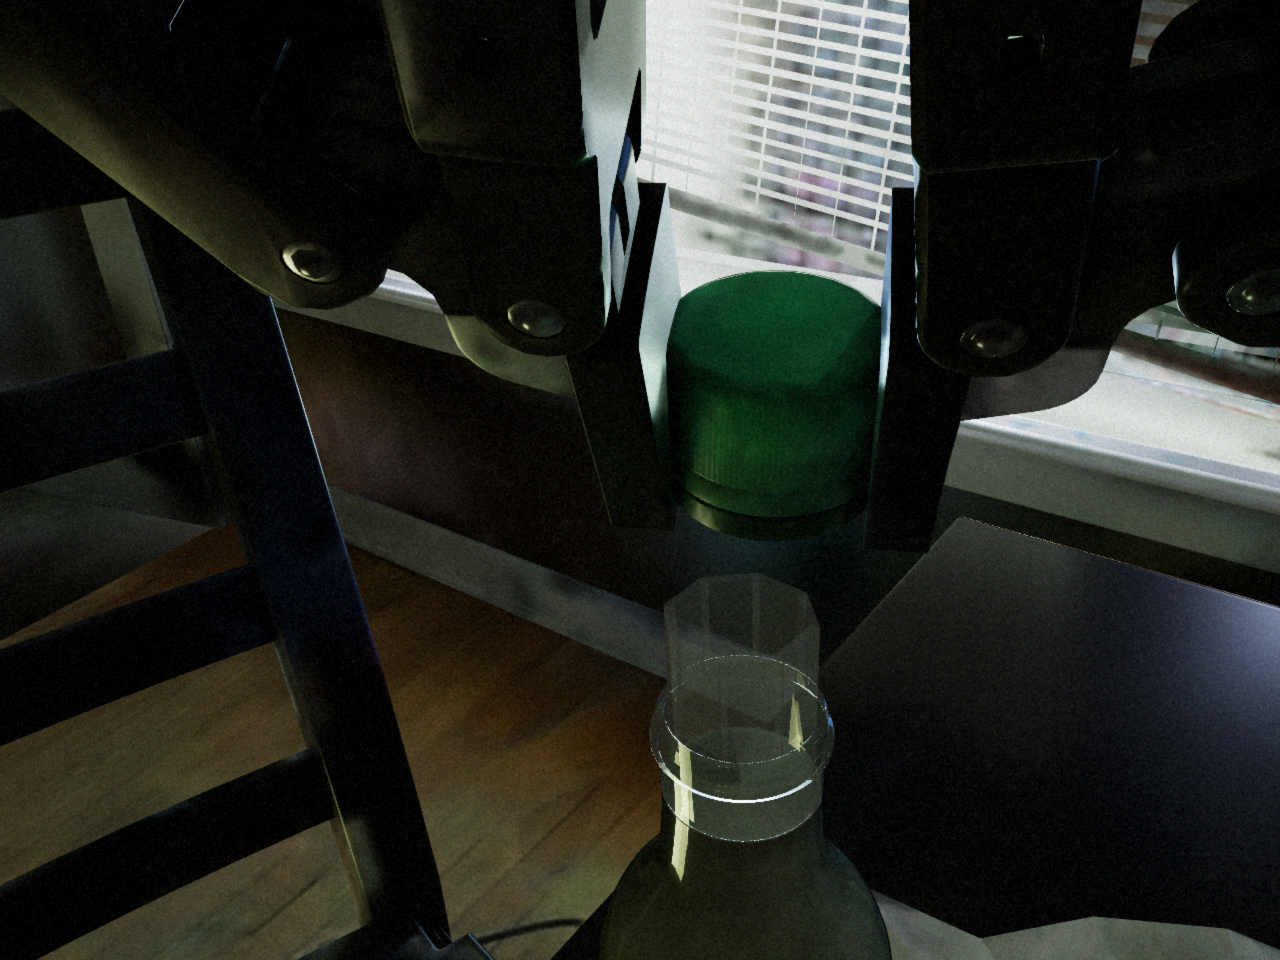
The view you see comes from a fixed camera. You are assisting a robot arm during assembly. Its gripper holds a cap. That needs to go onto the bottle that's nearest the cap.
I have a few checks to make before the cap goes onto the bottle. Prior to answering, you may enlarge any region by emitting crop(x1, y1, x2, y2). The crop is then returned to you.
crop(540, 290, 1130, 880)
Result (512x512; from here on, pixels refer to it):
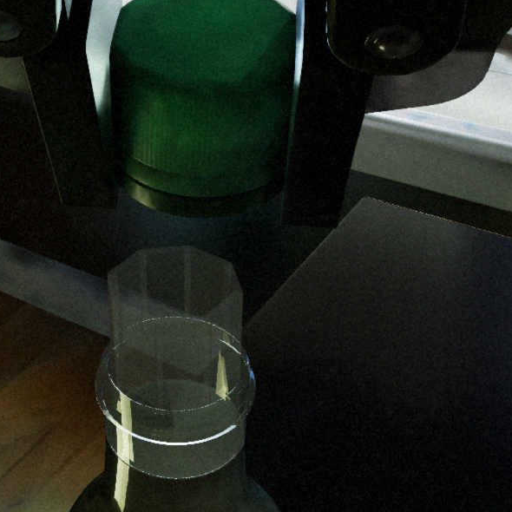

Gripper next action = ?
Swing the cap's upper end 11 degrees away from the viewer, pivoting on its bottom. Shift the cap 4 mm to the left and 2 mm away from the viewer. Then push it straight on.

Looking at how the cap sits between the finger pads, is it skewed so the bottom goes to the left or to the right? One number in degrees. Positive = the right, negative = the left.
-1
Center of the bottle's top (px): [173, 282]
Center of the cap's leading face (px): [200, 157]
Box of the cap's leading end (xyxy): [109, 102, 292, 219]
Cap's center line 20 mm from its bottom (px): [204, 34]
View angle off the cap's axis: 50 degrees
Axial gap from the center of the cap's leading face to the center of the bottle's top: 23 mm
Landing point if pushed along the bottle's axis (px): [199, 290]
